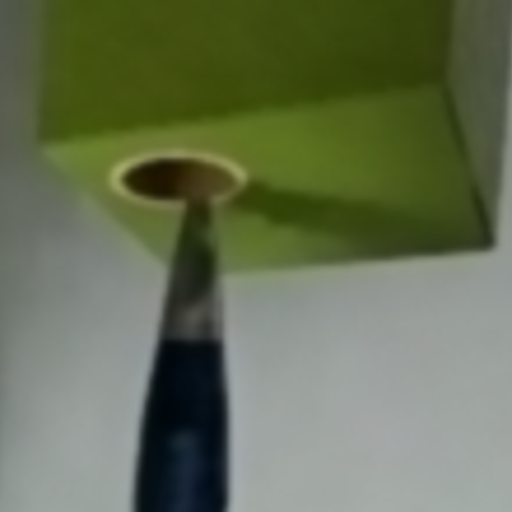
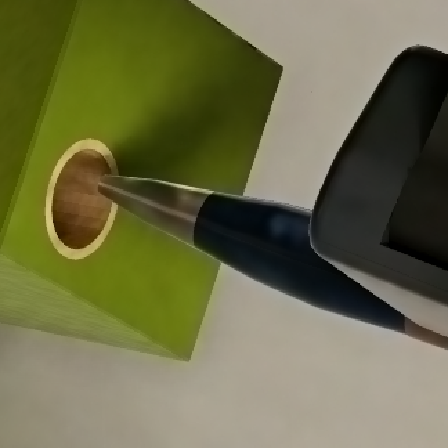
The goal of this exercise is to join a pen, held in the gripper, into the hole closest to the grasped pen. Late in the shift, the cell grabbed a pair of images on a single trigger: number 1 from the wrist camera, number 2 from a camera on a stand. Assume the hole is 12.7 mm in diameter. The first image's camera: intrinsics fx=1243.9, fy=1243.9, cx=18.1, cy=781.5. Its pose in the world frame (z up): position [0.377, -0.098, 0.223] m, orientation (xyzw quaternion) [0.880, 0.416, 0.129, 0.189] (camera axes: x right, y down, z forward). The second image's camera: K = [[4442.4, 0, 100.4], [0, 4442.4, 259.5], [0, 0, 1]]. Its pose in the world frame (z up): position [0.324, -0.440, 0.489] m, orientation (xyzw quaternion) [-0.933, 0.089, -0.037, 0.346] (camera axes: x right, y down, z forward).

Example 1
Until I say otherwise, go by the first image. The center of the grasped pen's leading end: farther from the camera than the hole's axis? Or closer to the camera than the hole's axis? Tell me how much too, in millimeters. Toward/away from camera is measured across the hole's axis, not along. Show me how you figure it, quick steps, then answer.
The first image: leading end at [199, 197], hole at [178, 181]
The second image: leading end at [102, 183], hole at [82, 199]
Let g be the gap along the axis, d the offset away from the first image's camera, and s the offset to the right in the first image
s ≈ 2.5 mm
In the first image it looks 1.6 mm out along the axis: 0.94 g + 0.35 d = 1.6
In the second image it looks -2.3 mm across the axis (down is positive): 0.53 d - 0.85 s = -2.3
Solving: g = 1.8 mm, d = -0.3 mm
=> 0.3 mm closer

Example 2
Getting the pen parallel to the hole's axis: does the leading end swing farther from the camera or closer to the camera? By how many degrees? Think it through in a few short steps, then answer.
If it were straight, the pen would be seen about 70° from end-on
It's seen about 85° from end-on
Its tail end leans 85 - 70 = 15° farther from the camera, so its leading end points closer to the camera
=> 15 degrees farther

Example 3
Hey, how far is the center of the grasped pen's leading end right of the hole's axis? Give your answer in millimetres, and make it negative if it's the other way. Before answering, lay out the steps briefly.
Leading end at [199, 197], hole at [178, 181]
Gap along the axis ≈ 1.8 mm
Pushed straight in, it lands at [200, 179]
Its miss has a component of 22.7 px right
Scale that way ≈ 9.02 px/mm
Offset = 22.7 / 9.02 = 2.5 mm
=> 2.5
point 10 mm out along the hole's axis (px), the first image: [172, 273]
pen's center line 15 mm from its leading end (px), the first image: [190, 339]
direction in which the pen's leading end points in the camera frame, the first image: [0.02, -0.93, -0.35]
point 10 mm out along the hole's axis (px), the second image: [146, 211]
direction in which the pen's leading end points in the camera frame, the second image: [-0.87, -0.31, 0.38]
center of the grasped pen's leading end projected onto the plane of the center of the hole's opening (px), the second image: [90, 181]
